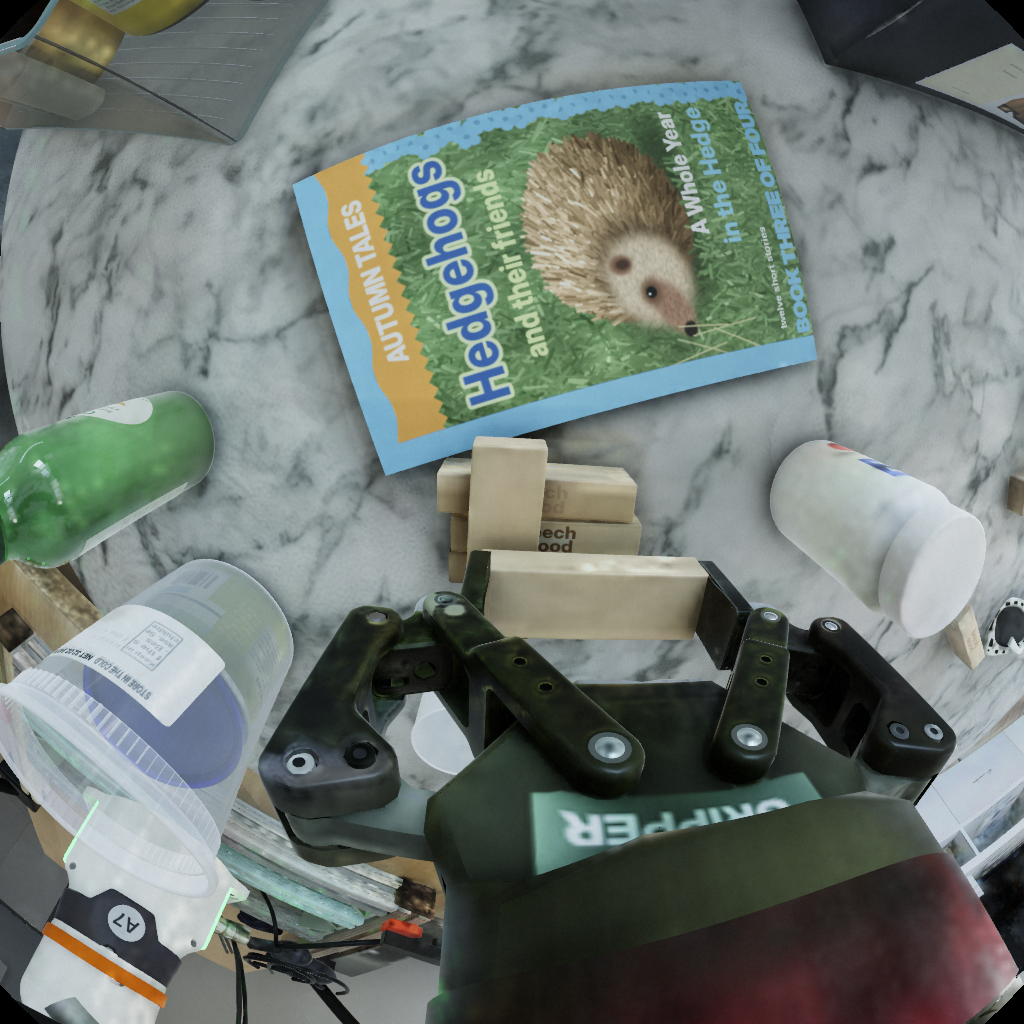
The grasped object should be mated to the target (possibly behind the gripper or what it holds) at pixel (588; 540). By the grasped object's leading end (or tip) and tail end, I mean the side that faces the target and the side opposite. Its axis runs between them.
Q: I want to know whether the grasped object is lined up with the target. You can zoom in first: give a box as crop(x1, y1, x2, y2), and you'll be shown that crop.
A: crop(400, 420, 730, 750)
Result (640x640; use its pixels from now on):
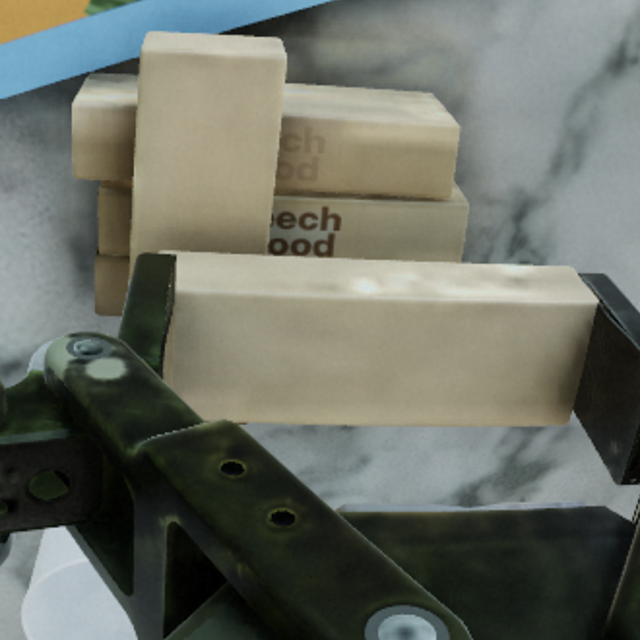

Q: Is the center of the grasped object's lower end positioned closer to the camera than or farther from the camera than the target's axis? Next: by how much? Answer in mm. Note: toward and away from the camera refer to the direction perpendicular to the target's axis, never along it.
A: farther, 6 mm

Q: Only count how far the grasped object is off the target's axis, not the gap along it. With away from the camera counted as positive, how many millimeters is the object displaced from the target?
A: 6 mm

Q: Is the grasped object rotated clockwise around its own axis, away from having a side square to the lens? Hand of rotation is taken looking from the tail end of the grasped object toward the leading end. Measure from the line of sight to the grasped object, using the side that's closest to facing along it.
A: yes

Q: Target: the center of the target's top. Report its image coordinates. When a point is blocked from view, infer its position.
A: x=366, y=233

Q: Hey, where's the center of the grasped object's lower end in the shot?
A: x=364, y=322

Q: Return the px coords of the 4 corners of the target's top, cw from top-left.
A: x=263, y=194, x=472, y=202, x=461, y=270, x=259, y=263

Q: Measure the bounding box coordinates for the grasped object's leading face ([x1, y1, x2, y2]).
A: [153, 248, 572, 383]

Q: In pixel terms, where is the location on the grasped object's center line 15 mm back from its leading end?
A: x=377, y=364

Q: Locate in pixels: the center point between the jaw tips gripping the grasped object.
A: x=368, y=293

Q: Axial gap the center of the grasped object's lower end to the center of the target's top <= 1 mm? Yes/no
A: no

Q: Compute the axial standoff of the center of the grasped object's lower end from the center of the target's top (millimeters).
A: 23 mm

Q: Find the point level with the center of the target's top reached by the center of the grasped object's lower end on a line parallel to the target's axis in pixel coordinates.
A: x=348, y=265

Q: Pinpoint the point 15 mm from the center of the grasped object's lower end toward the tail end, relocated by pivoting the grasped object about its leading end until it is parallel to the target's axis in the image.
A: x=377, y=365
